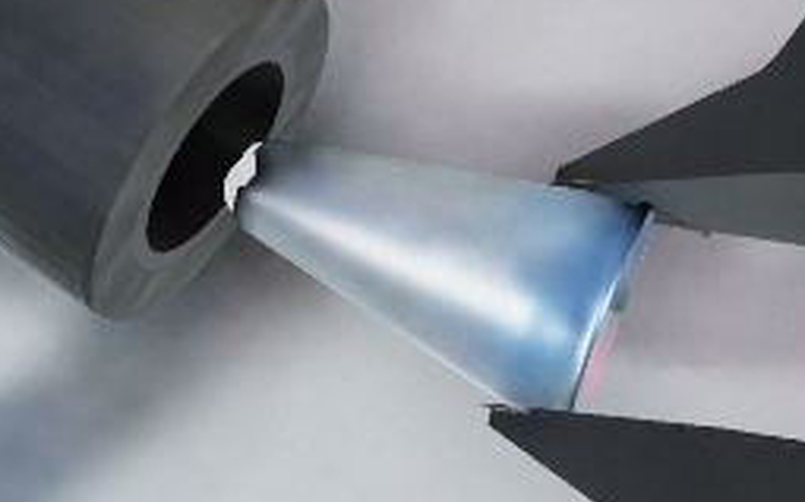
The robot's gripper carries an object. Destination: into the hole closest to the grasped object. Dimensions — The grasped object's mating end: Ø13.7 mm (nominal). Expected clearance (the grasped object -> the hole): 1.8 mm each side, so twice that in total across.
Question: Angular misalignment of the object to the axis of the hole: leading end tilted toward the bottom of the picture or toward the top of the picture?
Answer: Down
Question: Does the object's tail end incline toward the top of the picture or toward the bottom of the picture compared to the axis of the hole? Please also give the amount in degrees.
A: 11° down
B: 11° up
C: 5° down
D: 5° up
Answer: B
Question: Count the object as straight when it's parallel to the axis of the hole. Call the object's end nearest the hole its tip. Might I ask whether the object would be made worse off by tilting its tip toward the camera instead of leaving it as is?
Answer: Yes
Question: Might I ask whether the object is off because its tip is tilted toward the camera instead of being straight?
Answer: Yes
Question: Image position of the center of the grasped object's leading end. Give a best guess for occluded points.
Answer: [232, 173]
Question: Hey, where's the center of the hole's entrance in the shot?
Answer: [217, 158]
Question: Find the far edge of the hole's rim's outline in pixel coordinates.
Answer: [245, 176]
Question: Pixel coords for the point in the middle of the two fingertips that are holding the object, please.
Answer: [532, 313]
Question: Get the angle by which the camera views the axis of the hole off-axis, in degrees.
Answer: 71°
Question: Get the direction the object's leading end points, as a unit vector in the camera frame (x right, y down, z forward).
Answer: [-0.90, -0.33, 0.27]
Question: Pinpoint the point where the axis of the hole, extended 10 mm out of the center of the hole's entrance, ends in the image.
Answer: [321, 227]
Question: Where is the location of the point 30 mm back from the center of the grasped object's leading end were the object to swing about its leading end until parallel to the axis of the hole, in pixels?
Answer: [565, 393]
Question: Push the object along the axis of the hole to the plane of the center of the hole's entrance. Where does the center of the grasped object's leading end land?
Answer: [215, 161]
